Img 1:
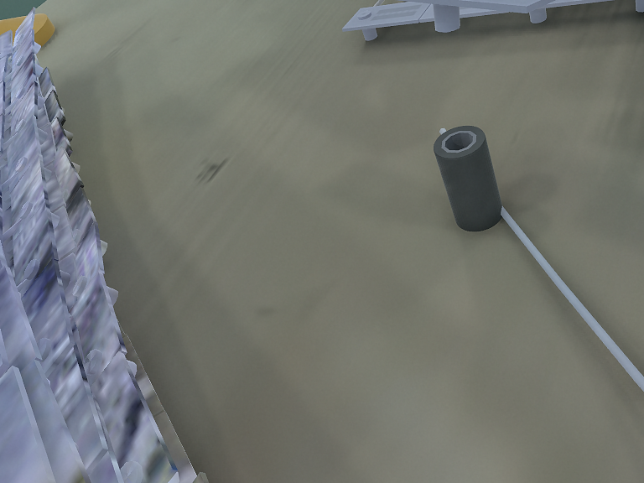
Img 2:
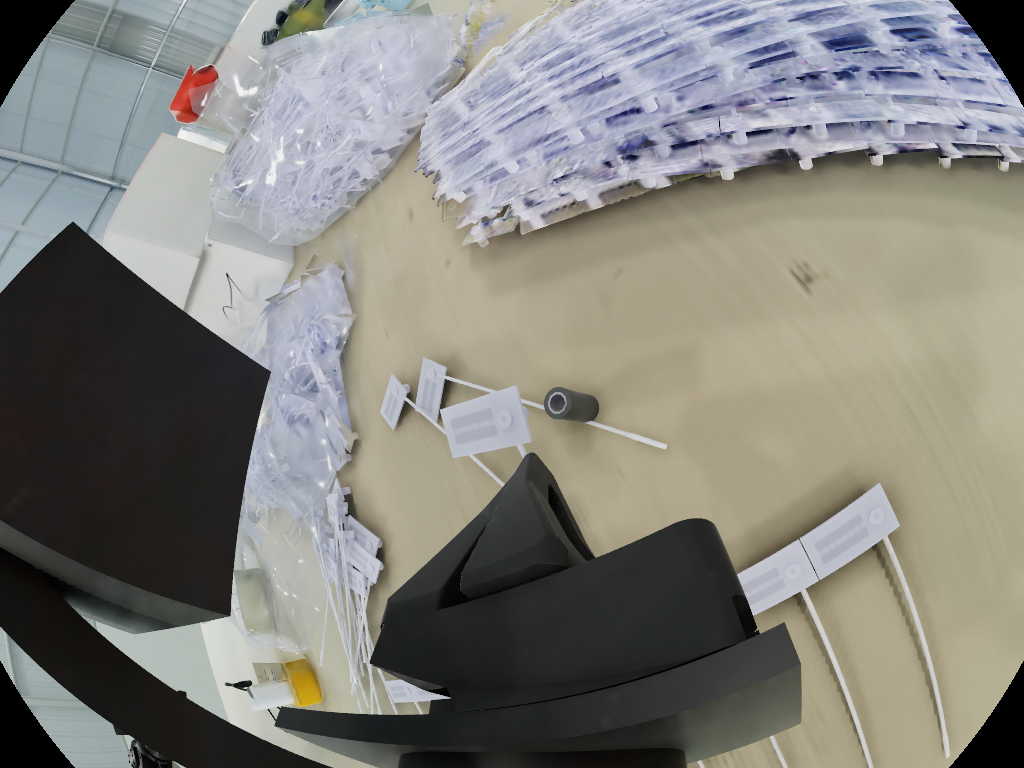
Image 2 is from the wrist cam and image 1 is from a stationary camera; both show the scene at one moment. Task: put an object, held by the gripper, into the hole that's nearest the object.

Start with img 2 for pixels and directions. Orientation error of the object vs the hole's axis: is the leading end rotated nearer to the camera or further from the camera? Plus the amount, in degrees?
Further, 5 deg
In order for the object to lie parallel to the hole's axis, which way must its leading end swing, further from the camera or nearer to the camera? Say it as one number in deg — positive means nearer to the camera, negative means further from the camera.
5
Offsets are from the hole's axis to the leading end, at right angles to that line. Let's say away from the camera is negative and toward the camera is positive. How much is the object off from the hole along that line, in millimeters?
+4.1 mm
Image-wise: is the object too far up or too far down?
Too far down
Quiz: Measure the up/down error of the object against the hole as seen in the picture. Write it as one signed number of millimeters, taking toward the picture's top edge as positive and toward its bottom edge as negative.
-6.5 mm
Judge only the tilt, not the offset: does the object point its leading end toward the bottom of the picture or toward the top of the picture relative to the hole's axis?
Up
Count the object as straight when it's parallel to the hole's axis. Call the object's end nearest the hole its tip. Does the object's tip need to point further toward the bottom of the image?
Yes
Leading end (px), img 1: (447, 28)
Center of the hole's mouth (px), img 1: (458, 141)
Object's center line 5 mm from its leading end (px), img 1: (446, 7)
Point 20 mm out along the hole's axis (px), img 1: (441, 79)
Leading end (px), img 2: (522, 413)
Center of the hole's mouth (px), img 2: (557, 402)
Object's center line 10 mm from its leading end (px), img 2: (506, 418)
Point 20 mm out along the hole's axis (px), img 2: (531, 397)
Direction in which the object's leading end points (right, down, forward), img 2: [0.56, -0.10, 0.82]
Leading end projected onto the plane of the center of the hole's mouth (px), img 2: (562, 418)
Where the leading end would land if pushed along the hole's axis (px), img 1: (472, 124)
